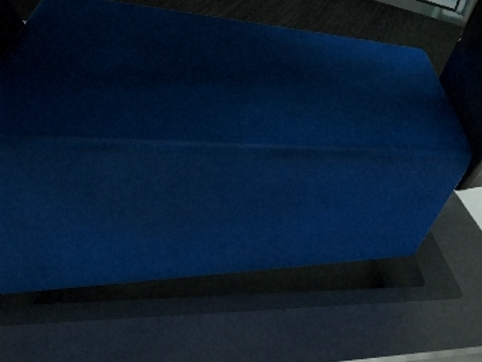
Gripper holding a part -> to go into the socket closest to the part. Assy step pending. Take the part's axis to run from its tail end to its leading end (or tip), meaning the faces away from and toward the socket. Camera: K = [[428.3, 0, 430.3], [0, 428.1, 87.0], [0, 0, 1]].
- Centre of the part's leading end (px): [247, 198]
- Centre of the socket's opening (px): [242, 228]
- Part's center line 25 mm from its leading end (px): [270, 94]
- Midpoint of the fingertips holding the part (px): [265, 158]
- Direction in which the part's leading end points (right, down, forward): [-0.37, 0.76, 0.54]
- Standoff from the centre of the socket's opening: 7 mm
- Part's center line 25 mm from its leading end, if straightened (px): [266, 67]
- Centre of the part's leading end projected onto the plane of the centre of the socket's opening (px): [243, 229]
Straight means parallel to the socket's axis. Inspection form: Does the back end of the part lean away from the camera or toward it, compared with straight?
The back end leans 21° toward the camera.
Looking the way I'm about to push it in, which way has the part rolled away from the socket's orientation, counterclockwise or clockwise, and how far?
Counterclockwise, 6°.
